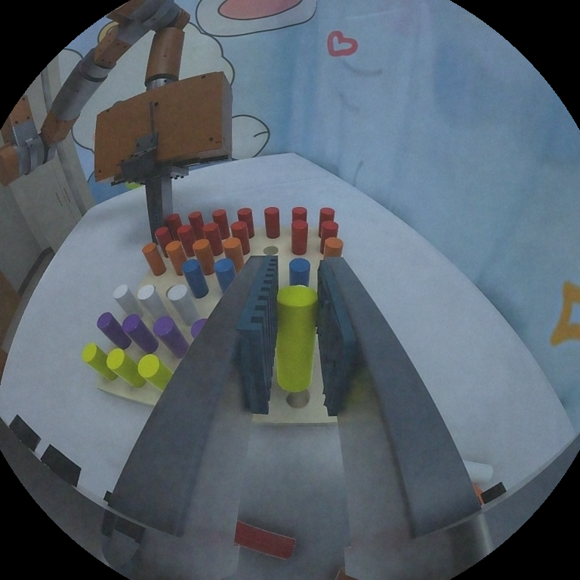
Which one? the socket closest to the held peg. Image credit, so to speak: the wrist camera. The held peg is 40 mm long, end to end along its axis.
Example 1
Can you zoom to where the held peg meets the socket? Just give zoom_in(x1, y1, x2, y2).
zoom_in(220, 290, 390, 460)
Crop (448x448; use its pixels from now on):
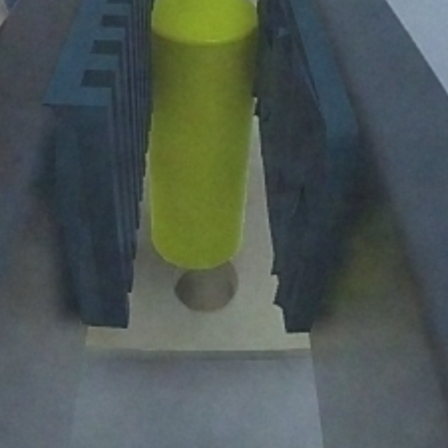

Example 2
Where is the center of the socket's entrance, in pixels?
[204, 280]

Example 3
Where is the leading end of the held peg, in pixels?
[197, 236]

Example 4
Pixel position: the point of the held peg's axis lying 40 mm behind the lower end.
[202, 13]

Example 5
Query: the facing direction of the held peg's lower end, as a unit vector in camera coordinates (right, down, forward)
[-0.01, 0.90, 0.44]

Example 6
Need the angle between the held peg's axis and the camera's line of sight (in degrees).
41.6 degrees

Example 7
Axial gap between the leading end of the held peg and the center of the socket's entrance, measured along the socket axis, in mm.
36.6 mm

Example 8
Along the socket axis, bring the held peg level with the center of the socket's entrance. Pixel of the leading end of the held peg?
[195, 293]

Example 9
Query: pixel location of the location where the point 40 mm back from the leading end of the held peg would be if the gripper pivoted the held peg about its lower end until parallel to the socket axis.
[199, 102]

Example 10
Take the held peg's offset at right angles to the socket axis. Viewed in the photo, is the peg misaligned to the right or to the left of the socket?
Left

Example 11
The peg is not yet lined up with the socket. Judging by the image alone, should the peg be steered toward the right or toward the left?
Toward the right

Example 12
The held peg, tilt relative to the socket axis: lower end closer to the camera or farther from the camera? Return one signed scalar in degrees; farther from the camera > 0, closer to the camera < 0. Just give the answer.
-21.5

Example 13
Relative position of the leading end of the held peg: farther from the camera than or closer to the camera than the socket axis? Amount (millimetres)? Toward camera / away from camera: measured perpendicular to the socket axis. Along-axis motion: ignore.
closer, 3.0 mm

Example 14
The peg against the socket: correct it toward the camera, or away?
away

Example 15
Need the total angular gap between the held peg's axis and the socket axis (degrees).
21.5 degrees
